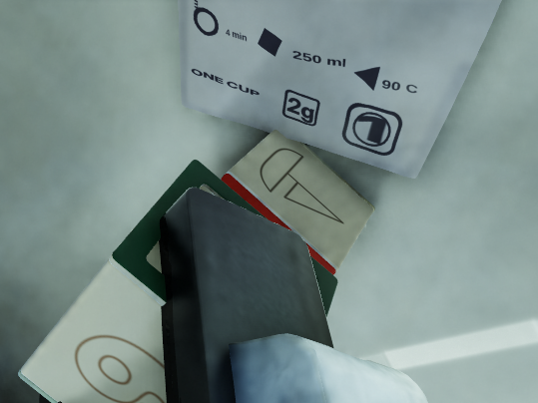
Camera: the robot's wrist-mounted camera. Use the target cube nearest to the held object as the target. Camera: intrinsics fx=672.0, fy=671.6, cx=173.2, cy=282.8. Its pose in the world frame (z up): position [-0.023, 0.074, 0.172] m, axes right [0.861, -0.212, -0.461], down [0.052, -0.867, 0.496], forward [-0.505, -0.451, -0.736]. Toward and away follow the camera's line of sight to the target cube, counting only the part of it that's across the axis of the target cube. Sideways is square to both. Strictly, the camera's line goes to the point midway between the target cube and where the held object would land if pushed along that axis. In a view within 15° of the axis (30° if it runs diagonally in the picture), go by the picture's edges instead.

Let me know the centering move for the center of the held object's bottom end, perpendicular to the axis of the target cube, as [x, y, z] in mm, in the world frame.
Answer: [-8.3, -12.3, 0.0]
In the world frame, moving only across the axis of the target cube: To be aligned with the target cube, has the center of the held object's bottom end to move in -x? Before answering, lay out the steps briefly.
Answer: Move right ≈ 2.6 mm, along [0.72, -0.70, 0.00]
Move away from the camera ≈ 14.6 mm, along [-0.70, -0.72, 0.00]
x: 2.6 × 0.72 + 14.6 × -0.7 = -8.3 mm
So: yes
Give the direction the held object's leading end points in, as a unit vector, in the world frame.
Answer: [-0.10, 0.04, -0.99]
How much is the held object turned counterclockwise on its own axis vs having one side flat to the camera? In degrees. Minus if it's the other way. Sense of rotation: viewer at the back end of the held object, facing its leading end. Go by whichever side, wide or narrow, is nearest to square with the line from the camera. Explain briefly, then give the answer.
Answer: Across its leading end, its midline runs from (146, 218) to (279, 329)
Square to the camera, that would run from (139, 229) to (289, 319)
So it's rolled about 11° clockwise
So: -11
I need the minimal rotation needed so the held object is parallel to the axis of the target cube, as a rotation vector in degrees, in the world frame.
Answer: [-2, -6, 0]
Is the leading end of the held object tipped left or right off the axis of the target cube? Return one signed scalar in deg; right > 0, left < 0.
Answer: -6
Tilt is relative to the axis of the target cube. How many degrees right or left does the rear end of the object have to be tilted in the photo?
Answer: 6° left.
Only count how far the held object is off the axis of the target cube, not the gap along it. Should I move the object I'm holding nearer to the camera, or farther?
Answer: I should move it farther.
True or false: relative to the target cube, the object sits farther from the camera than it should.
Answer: False
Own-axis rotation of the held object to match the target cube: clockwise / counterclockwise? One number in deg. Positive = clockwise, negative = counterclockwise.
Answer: -1
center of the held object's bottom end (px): (213, 274)
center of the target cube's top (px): (240, 263)
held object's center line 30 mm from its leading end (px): (143, 390)
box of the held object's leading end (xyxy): [104, 157, 339, 371]
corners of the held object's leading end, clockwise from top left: (194, 157), (339, 279), (229, 371), (104, 269)
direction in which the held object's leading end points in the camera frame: [0.36, -0.53, 0.77]
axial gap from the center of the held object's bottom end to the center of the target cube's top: 25.9 mm
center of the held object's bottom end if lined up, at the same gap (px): (185, 330)
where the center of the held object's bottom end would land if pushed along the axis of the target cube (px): (268, 210)
